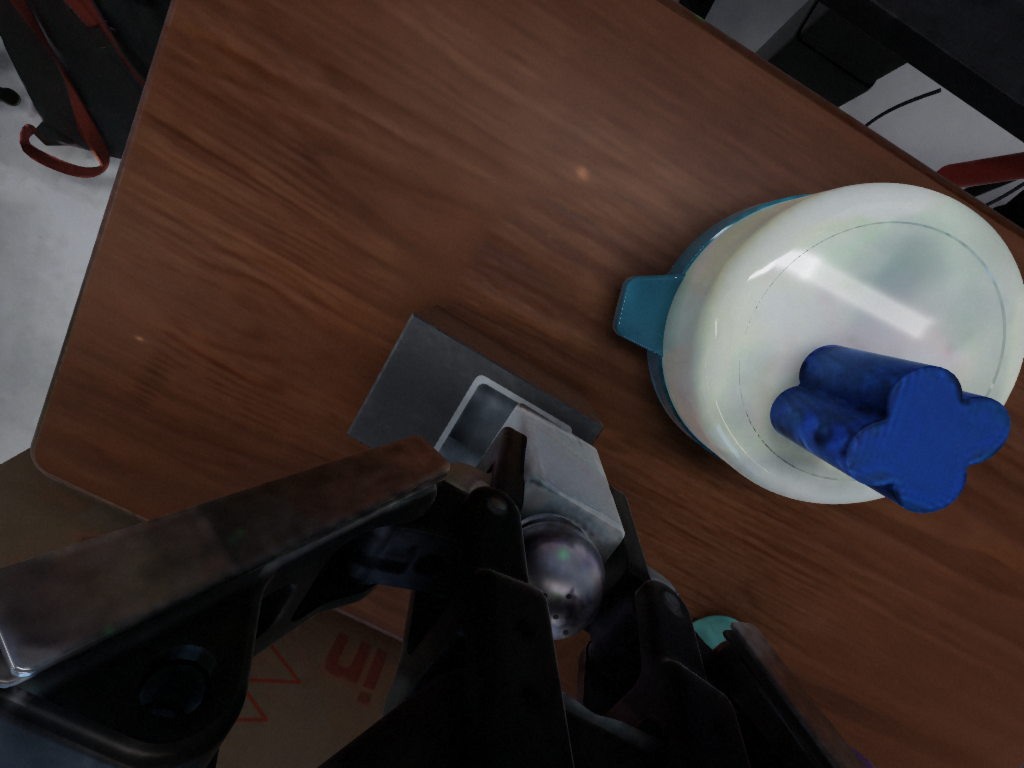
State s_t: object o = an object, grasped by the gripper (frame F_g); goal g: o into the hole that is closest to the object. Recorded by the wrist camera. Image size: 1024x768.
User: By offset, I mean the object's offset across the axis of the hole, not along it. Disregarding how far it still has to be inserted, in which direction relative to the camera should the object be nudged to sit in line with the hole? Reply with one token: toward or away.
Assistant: toward
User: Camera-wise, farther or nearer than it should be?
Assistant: Farther
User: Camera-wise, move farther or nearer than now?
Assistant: Nearer
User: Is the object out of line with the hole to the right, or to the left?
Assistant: right
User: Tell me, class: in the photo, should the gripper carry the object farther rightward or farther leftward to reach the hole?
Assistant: It should carry it farther leftward.
